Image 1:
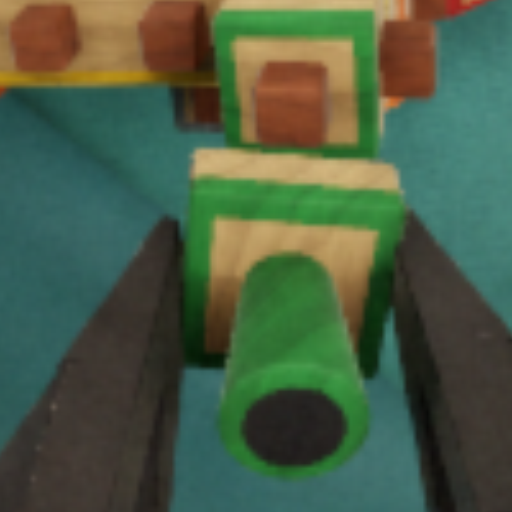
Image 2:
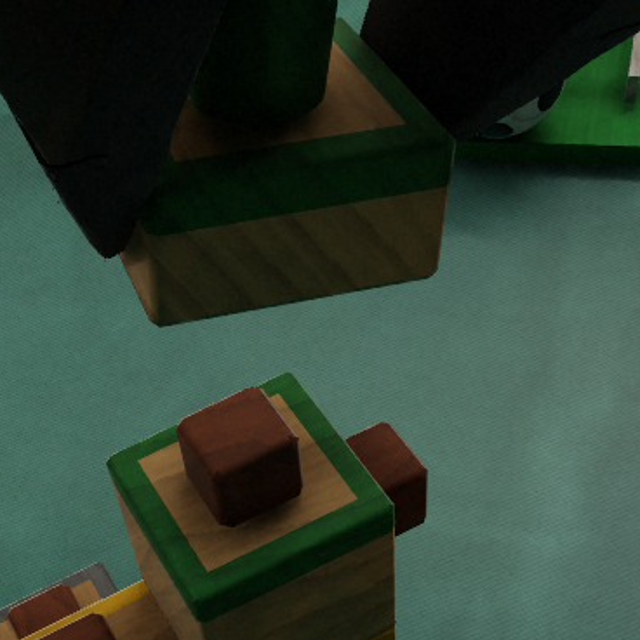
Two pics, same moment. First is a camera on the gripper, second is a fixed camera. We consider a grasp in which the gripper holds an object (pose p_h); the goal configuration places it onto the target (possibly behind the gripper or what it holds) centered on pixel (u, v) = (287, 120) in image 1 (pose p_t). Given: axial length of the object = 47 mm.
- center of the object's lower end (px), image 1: (285, 241)
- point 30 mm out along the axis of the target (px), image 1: (258, 212)
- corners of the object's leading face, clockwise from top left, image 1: (194, 144), (395, 161), (367, 328), (182, 314)
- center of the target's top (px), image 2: (235, 427)
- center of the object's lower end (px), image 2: (253, 233)
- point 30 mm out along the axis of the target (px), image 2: (205, 253)
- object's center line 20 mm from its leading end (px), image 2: (256, 49)
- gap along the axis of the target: 32.9 mm
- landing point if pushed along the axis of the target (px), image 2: (278, 428)
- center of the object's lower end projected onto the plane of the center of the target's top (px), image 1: (313, 137)
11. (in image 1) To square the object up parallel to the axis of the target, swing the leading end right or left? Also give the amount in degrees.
right, 8°
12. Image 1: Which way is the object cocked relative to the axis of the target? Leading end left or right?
left
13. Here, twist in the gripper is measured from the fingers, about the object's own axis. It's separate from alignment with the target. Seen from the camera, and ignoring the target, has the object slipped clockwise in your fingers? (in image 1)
Yes
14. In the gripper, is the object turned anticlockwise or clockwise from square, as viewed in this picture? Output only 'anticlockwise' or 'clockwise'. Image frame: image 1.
clockwise
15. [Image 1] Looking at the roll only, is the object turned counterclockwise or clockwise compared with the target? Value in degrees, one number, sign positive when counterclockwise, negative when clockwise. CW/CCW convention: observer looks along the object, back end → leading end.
-10
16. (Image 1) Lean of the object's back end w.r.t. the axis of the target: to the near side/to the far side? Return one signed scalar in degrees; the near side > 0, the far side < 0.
10
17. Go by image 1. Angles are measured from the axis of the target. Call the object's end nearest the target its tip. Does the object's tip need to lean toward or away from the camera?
It needs to lean toward the camera.
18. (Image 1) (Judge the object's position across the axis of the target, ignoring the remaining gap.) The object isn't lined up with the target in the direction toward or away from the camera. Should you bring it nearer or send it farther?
Nearer
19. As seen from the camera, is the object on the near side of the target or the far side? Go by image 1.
far
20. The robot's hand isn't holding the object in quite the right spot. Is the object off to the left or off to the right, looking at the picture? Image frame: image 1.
It's off to the right.
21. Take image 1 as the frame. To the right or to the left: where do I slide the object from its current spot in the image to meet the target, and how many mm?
To the left, 5.5 mm
